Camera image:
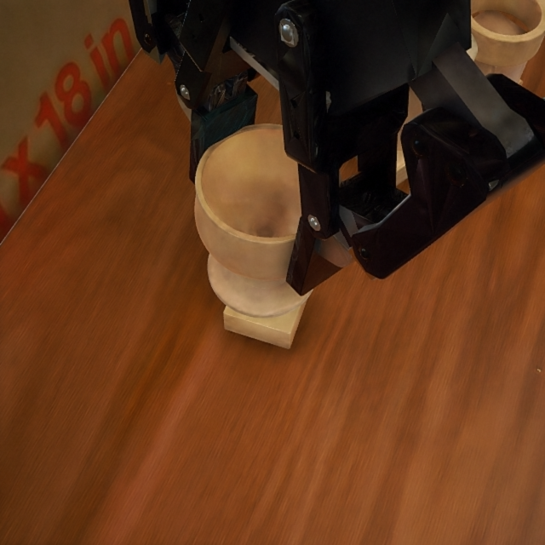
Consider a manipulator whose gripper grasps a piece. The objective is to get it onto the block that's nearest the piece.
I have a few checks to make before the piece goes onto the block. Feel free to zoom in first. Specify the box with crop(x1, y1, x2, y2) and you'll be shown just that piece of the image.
crop(110, 140, 390, 420)
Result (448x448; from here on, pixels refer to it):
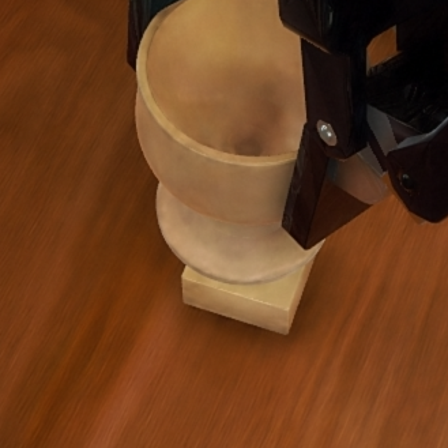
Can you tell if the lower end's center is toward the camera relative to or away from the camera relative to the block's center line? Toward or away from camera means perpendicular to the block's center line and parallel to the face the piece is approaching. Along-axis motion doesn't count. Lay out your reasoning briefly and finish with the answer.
Lower end at (244, 208), block at (253, 245)
Gap along the axis ≈ 24.8 mm
Pushed straight on, it lands at (242, 258)
Its miss has a component of 13.4 px toward the camera
Scale that way ≈ 3.44 px/mm
Offset = 13.4 / 3.44 = 3.9 mm
=> toward
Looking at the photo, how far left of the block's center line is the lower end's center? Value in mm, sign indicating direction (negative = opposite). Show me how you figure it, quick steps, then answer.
Lower end at (244, 208), block at (253, 245)
Gap along the axis ≈ 24.8 mm
Pushed straight on, it lands at (242, 258)
Its miss has a component of 10.0 px left
Scale that way ≈ 3.92 px/mm
Offset = 10.0 / 3.92 = 2.6 mm
=> +2.6
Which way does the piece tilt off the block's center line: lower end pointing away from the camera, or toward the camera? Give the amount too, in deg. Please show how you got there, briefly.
If it were straight, the piece would be seen about 31° from end-on
It's seen about 30° from end-on
Its rear end leans 31 - 30 = 1° toward the camera, so its lower end points away from the camera
=> 1° away
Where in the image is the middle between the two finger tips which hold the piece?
(248, 139)
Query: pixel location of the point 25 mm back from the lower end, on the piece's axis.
(248, 152)
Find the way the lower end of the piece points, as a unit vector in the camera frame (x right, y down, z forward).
[-0.05, 0.49, 0.87]
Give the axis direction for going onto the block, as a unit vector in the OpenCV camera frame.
[-0.03, 0.51, 0.86]
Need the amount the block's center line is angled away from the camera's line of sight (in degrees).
29
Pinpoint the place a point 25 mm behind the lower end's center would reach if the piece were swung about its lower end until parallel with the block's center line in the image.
(246, 150)
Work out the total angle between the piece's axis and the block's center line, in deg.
2
